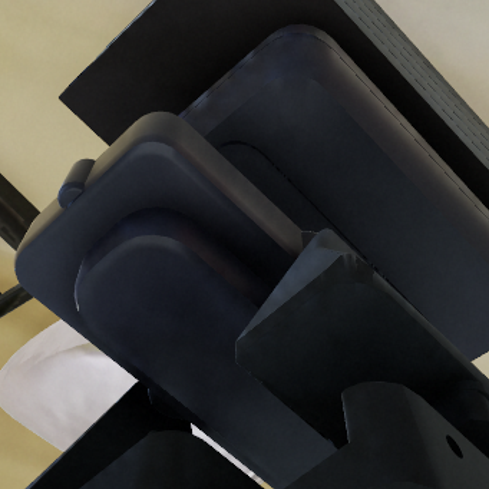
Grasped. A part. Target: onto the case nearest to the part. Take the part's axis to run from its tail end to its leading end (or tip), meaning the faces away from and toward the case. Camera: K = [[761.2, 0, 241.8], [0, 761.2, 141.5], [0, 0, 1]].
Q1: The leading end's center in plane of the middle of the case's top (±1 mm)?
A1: no
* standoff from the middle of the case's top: 34.0 mm
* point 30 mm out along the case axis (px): (324, 343)

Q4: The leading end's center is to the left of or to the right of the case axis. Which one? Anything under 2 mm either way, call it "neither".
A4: left

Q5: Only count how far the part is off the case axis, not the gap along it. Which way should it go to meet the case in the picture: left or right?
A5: Right

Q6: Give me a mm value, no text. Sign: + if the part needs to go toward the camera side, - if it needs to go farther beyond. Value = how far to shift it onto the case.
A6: -10.8

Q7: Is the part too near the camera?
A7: Yes
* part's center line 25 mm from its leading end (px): (242, 376)
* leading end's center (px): (244, 308)

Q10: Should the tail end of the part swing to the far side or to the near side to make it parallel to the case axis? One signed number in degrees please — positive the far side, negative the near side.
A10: 3.0

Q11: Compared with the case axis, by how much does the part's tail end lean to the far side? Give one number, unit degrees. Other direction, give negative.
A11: -3.0
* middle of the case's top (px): (325, 274)
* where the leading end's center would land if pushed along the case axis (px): (257, 234)
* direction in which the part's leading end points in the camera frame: [0.01, -0.37, 0.93]
